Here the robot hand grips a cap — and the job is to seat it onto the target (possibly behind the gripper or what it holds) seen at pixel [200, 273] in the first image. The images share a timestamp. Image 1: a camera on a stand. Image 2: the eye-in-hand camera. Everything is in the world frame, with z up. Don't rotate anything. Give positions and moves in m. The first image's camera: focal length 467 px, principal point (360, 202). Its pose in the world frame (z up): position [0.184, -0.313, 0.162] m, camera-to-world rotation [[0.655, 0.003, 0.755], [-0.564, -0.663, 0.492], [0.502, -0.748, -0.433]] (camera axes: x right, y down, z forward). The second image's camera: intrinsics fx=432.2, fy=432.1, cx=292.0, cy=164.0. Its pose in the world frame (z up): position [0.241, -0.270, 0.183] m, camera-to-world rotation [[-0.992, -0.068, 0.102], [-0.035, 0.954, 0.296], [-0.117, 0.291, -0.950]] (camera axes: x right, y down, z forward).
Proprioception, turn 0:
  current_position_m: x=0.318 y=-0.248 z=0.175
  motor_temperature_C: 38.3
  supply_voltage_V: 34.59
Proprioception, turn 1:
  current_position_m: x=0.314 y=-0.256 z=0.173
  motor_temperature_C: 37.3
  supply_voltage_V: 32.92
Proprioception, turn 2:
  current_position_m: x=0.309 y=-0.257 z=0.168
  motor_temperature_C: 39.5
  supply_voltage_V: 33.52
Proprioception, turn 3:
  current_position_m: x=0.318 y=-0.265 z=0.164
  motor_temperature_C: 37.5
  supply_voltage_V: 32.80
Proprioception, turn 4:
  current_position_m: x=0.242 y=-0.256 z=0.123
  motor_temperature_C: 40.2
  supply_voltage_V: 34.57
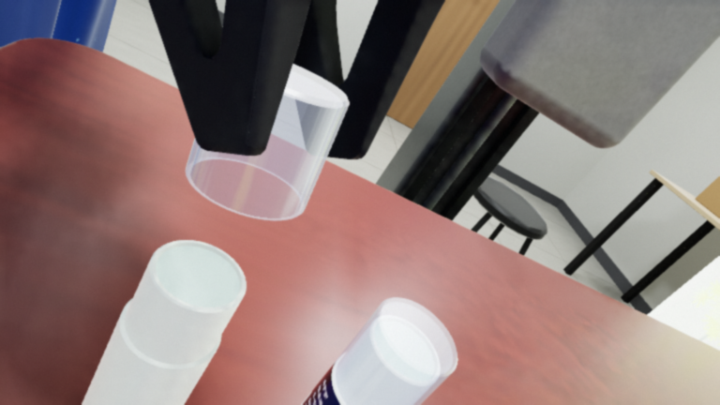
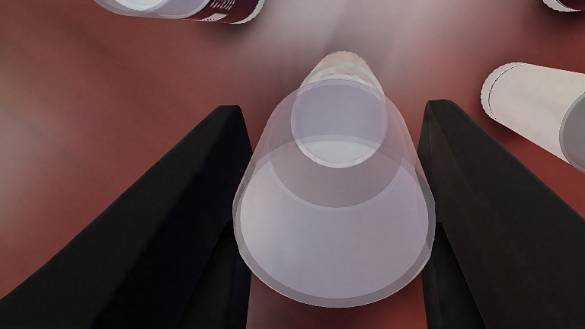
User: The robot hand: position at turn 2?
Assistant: x=0.309 y=-0.257 z=0.168

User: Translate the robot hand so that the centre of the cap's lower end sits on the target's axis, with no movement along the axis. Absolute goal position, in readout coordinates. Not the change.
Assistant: x=0.242 y=-0.256 z=0.123
